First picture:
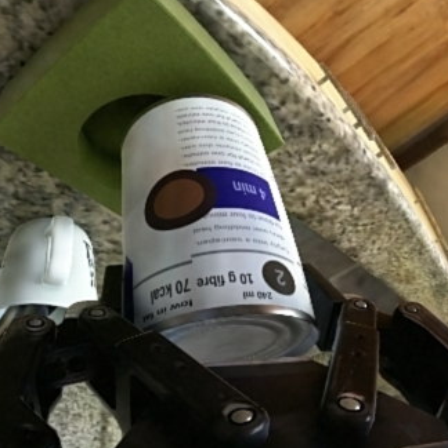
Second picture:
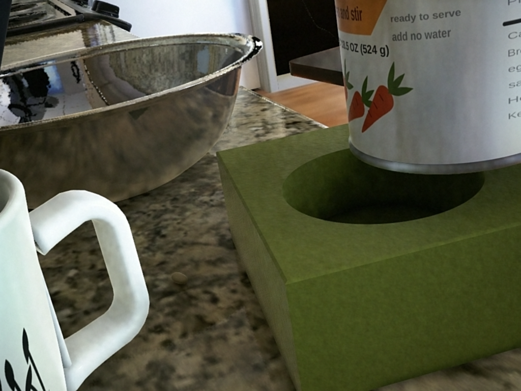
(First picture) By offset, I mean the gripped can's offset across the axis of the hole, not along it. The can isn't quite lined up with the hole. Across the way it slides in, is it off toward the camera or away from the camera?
toward
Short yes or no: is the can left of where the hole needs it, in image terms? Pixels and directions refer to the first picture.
No
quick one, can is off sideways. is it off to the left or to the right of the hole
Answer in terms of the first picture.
to the right
